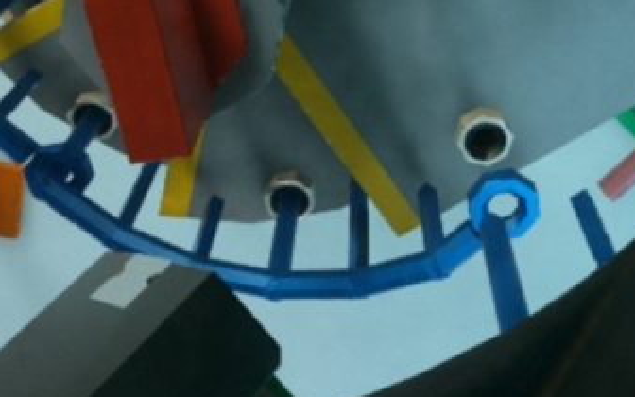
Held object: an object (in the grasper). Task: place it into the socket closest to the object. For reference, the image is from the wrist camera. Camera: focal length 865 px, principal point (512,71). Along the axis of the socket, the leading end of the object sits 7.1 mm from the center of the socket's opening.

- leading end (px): (490,217)
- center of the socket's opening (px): (504,210)
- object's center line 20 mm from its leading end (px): (502,271)
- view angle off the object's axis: 32.6°
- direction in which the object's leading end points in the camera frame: [-0.15, -0.38, 0.91]
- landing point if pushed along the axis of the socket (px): (486,200)
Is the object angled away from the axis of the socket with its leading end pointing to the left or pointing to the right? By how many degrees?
0.7° right
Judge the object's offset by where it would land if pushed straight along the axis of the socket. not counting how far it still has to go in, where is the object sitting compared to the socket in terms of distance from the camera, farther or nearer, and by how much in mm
nearer, 3.7 mm
